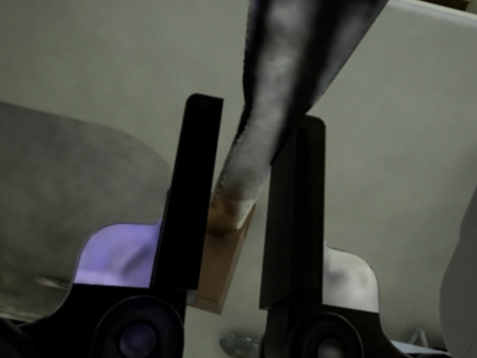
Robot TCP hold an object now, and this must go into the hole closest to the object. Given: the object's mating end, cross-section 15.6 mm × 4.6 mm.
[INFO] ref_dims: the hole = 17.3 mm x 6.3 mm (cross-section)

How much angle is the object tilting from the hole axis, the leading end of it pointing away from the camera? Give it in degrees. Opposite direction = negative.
+9
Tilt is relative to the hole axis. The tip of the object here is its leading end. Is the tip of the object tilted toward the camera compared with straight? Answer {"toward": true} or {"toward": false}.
{"toward": false}
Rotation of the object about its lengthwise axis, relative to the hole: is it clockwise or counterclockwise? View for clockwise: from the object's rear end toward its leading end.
Counterclockwise
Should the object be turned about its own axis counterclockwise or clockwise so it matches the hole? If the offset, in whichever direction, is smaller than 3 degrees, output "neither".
Clockwise
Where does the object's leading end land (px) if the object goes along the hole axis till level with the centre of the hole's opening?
(218, 231)
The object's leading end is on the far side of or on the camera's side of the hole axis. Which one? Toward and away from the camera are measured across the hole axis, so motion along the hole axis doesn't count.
Camera's side
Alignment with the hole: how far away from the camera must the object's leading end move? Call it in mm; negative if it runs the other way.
+2.6
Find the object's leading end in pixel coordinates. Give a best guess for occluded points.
(218, 230)
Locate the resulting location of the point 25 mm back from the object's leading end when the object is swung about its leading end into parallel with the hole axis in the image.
(216, 208)
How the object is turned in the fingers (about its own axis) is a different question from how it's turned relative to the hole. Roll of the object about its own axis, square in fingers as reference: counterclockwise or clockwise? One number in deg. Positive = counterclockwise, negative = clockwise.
-2
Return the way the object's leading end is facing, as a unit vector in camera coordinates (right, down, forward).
[-0.25, 0.31, 0.92]
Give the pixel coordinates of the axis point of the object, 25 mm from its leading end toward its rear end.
(224, 217)
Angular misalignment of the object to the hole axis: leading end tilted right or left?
Left
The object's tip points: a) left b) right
a
